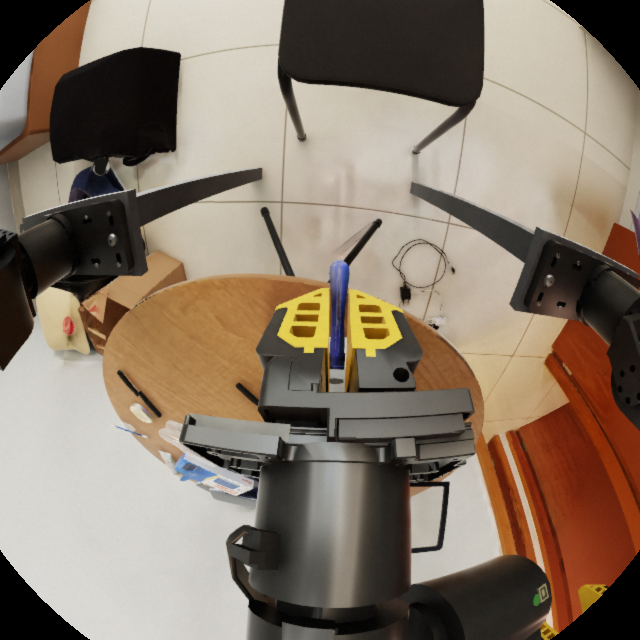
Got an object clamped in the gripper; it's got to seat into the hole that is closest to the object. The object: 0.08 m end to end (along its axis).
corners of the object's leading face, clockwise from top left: (328, 366), (344, 366), (344, 369), (328, 369)
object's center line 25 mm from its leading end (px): (337, 341)
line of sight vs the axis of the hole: 44 degrees
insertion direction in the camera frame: [0.00, 0.83, 0.55]
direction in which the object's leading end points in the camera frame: [0.01, 0.81, 0.58]
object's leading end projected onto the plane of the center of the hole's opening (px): (335, 381)
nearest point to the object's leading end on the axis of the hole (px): (335, 368)

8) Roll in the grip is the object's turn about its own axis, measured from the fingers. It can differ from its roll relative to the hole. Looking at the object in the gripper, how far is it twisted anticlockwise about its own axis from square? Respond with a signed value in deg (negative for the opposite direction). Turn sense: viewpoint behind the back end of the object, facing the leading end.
-1

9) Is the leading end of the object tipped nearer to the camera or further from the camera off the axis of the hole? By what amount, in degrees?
2 degrees further

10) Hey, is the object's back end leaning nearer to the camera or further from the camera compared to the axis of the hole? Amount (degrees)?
2 degrees nearer

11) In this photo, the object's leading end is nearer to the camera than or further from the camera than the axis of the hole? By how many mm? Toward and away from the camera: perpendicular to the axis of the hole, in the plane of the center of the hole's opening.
0 mm
